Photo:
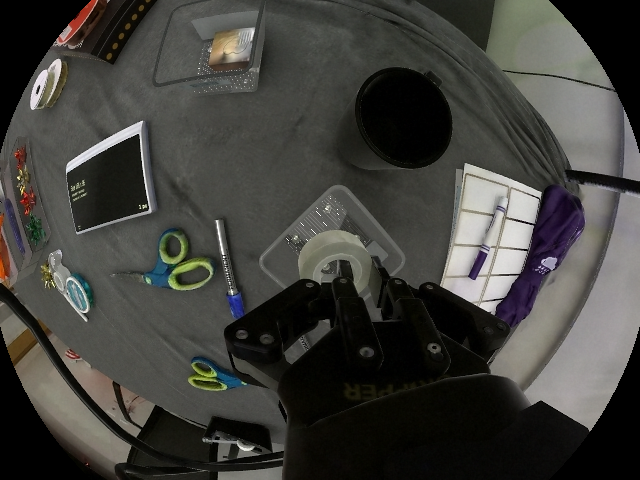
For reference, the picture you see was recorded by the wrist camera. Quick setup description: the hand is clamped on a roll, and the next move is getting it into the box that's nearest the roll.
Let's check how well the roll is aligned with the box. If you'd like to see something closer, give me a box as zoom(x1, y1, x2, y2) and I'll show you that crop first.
zoom(170, 130, 460, 420)
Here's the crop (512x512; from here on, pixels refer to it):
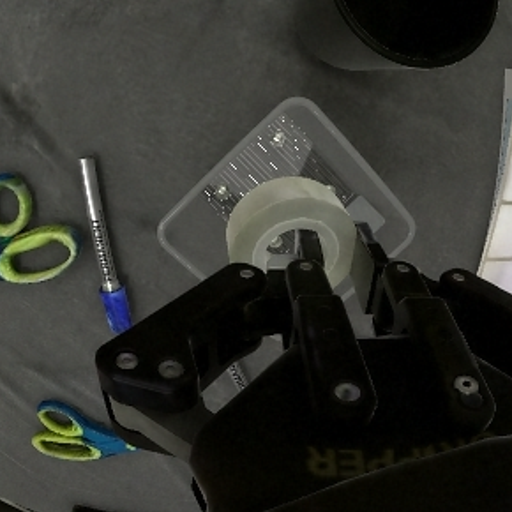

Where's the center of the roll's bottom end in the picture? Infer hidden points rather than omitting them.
(289, 230)

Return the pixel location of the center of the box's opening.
(292, 234)

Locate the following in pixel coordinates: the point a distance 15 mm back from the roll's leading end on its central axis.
(296, 250)

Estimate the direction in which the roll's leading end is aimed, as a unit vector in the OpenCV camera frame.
[-0.14, -0.45, 0.88]

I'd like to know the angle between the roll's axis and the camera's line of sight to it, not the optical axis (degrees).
34 deg

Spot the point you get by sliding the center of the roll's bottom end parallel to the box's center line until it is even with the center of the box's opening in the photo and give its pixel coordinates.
(284, 215)

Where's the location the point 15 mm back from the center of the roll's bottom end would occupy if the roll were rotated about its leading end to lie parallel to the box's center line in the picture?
(294, 244)

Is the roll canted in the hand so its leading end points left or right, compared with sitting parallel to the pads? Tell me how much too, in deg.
left, 9 deg

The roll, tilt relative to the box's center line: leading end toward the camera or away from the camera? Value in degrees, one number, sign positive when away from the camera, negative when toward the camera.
-11

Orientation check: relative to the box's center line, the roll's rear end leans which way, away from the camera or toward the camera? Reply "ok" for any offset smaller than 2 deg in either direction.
away

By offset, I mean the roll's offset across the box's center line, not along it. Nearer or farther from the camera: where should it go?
farther

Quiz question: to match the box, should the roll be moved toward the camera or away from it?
Away from it
